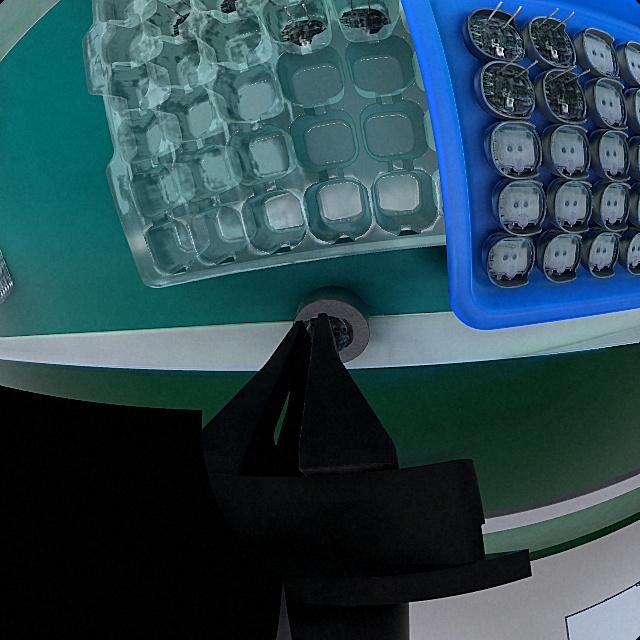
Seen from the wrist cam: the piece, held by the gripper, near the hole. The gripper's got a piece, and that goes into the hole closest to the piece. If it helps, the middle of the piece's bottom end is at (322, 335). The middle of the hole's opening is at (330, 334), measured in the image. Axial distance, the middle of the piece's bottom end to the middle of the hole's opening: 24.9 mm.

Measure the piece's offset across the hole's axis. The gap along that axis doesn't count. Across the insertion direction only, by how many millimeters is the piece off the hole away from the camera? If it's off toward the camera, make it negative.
-15.1 mm
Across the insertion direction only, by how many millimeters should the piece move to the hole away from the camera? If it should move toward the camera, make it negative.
+15.1 mm
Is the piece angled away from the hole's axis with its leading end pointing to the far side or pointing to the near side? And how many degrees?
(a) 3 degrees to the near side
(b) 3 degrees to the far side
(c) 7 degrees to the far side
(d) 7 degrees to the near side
c
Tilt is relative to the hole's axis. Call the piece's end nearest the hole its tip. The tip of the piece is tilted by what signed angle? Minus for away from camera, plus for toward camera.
-7°
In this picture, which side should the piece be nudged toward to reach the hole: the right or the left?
It should be nudged toward the right.
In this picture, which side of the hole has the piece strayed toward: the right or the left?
It has strayed toward the left.
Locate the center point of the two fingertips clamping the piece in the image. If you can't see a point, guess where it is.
(314, 326)
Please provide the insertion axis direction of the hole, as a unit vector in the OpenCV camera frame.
[0.12, -0.51, 0.85]
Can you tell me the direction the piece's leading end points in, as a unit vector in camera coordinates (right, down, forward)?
[0.10, -0.40, 0.91]
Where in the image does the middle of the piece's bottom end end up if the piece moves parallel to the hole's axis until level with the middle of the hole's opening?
(328, 310)
